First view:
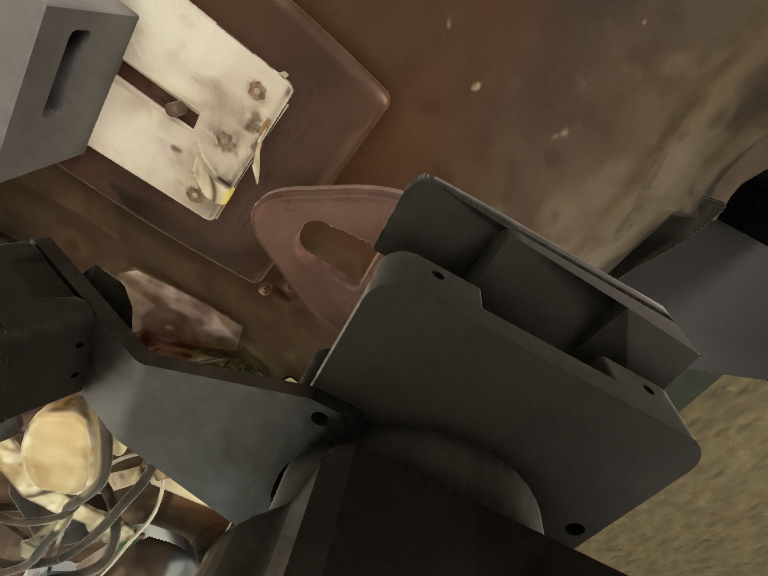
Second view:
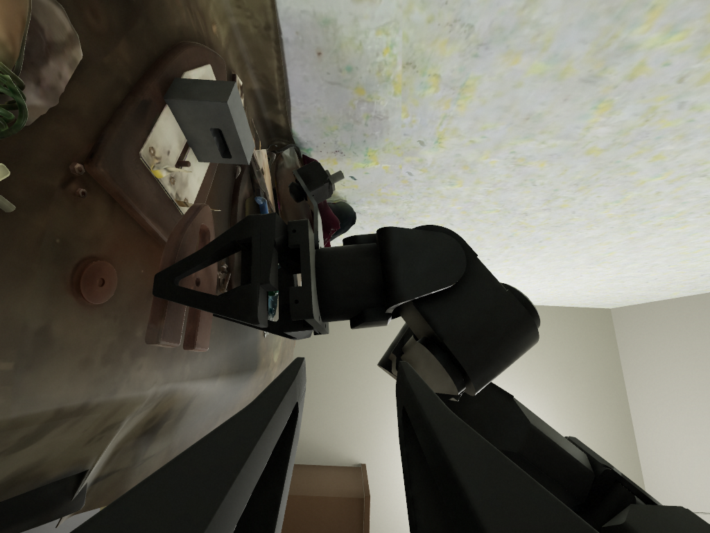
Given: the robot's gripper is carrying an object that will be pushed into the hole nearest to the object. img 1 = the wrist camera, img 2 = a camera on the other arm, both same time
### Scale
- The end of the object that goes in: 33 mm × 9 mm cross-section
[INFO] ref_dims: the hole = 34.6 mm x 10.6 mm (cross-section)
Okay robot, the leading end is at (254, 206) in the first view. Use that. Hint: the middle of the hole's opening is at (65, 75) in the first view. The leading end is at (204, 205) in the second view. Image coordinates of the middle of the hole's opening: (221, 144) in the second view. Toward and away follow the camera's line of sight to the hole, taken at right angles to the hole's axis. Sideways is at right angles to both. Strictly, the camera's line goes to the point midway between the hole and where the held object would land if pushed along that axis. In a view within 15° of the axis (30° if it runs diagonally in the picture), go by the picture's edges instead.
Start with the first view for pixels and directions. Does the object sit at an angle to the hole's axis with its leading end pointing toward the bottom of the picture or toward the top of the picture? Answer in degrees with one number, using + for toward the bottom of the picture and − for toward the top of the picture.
7
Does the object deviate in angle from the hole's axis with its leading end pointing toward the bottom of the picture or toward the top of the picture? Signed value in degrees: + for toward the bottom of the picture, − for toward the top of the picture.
7
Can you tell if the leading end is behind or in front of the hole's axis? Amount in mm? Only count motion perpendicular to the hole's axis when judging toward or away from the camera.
4.5 mm in front
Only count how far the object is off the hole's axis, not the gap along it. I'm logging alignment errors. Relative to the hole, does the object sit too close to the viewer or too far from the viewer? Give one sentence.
It sits too close to the viewer.
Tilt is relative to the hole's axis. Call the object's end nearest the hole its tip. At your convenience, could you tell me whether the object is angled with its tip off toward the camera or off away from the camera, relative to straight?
Away
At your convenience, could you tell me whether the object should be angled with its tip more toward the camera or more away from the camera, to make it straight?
Toward
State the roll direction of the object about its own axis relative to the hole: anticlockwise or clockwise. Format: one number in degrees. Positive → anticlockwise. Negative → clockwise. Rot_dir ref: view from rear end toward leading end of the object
0
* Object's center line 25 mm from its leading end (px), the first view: (311, 236)
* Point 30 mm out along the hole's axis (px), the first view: (147, 131)
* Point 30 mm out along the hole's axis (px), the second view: (213, 165)
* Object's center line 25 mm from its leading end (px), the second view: (199, 231)
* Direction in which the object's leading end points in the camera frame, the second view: [-0.03, -0.94, 0.34]
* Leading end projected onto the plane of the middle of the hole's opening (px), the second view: (226, 145)
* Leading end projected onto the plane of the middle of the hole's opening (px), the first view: (58, 72)
